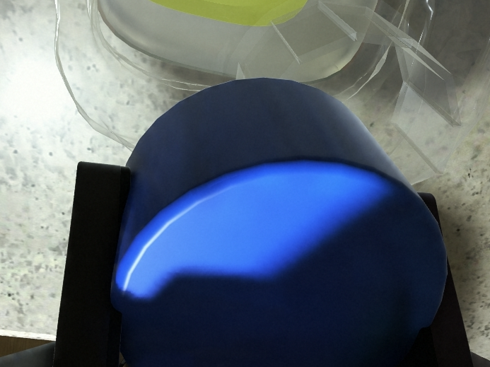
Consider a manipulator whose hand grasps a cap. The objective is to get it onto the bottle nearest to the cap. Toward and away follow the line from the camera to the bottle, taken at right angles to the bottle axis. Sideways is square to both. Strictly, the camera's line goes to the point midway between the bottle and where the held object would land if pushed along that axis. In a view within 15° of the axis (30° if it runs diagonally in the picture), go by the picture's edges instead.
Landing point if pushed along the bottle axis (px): [247, 183]
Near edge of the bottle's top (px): [316, 46]
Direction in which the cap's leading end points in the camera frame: [-0.15, -0.53, 0.83]
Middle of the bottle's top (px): [355, 142]
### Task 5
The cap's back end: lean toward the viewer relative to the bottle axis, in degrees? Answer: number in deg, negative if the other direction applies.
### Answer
-1
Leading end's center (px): [252, 200]
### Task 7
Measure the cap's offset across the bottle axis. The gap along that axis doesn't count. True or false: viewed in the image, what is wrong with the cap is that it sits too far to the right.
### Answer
False
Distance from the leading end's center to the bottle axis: 19 mm
